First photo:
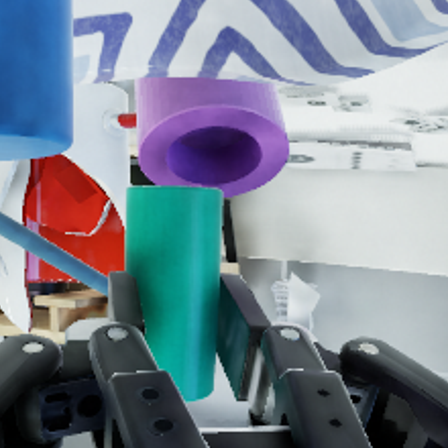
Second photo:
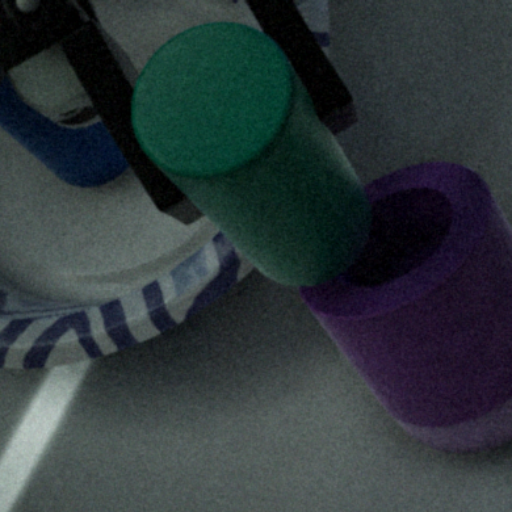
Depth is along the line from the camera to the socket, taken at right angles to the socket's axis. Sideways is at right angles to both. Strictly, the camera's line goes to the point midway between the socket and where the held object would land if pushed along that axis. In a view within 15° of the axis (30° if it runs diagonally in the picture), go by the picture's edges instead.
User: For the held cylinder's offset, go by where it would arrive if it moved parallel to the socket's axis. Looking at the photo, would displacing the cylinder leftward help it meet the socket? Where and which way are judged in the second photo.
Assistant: No
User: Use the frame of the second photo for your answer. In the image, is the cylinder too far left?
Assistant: Yes
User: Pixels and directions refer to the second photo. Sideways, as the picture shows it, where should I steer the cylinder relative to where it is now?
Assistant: Further right
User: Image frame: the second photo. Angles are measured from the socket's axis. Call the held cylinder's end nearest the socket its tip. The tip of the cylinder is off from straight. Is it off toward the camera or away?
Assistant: away
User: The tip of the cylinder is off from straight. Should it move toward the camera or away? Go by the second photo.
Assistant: toward
